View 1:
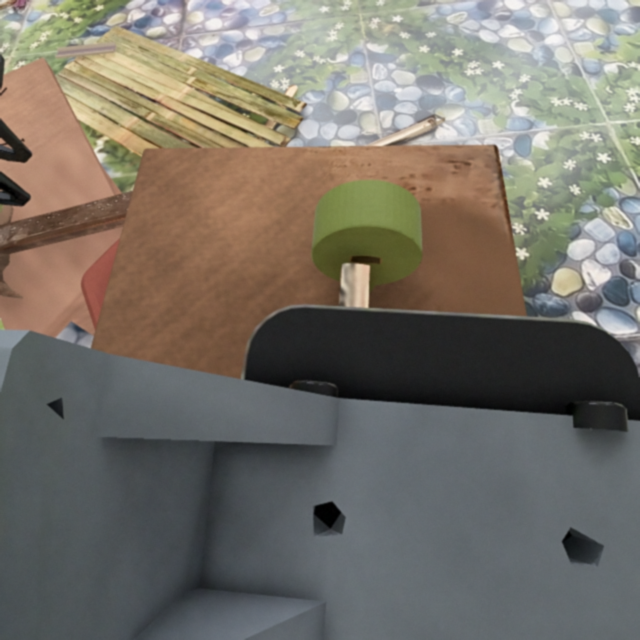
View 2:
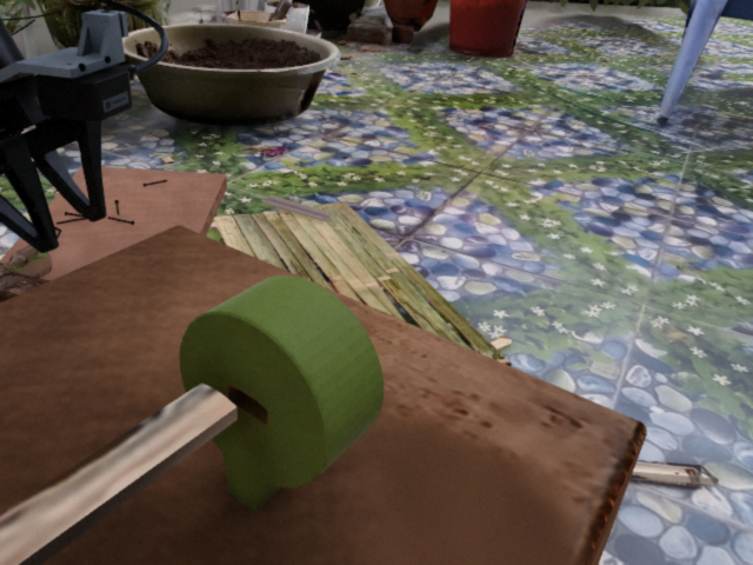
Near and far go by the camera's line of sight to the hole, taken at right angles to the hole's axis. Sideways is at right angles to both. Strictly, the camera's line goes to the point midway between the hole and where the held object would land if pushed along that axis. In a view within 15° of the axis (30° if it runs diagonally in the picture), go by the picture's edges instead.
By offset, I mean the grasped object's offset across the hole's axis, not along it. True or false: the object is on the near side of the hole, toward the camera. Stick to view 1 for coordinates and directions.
True

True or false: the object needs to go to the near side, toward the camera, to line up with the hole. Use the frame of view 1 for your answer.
False

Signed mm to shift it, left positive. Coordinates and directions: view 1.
-4.6 mm

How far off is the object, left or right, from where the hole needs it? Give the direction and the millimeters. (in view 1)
4.6 mm left
